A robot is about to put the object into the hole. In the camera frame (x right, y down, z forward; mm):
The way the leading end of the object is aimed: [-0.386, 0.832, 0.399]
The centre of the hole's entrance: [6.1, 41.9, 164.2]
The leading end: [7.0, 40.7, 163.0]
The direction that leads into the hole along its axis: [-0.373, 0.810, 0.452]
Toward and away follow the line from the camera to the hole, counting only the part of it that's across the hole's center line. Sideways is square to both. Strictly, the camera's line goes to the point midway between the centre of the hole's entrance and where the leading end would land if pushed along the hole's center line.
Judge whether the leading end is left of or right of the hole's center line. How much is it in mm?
0.4 mm right

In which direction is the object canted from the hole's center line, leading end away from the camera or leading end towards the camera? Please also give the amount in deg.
3.4° towards

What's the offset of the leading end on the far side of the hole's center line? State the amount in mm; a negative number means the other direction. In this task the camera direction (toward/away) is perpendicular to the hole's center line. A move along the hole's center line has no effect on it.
-0.3
